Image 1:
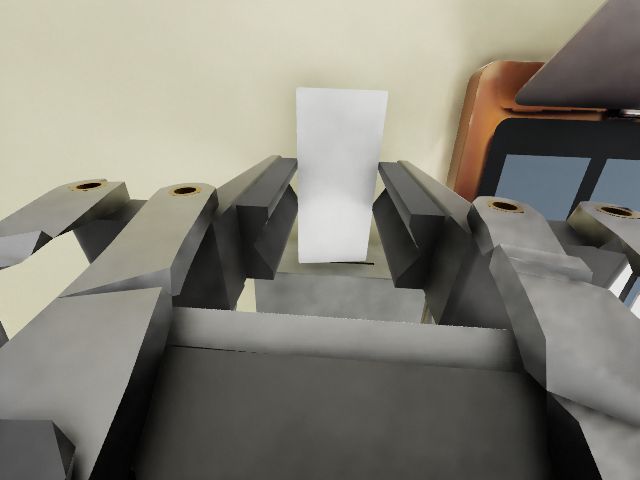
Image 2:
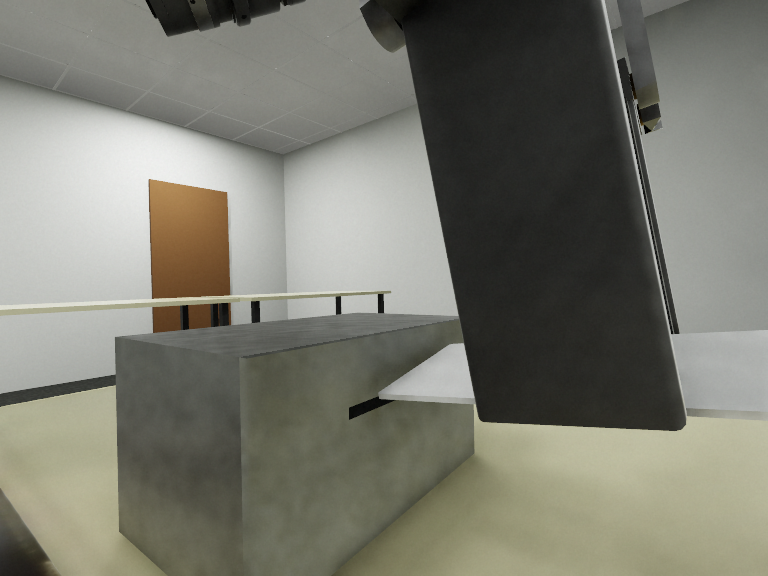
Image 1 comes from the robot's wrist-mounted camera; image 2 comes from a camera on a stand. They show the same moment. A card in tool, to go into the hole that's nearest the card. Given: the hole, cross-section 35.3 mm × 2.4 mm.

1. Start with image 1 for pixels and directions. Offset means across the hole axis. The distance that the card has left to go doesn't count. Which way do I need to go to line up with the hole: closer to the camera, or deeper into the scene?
Deeper into the scene.
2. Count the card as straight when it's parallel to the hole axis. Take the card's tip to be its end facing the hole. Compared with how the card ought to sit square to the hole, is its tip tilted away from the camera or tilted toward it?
Away from the camera
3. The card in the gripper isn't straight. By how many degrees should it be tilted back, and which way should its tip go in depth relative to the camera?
7°, tip toward the camera
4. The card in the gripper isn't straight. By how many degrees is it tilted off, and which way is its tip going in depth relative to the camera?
7°, tip away from the camera
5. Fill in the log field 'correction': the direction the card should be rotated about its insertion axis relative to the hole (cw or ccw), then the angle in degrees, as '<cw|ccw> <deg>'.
cw 10
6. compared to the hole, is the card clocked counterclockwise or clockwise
counterclockwise
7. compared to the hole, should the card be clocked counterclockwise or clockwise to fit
clockwise
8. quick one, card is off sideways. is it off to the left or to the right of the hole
to the left
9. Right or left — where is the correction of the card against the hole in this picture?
Right
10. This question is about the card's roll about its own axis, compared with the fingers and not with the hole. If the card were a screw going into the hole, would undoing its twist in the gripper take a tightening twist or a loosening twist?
It would take a tightening twist of 10 degrees.
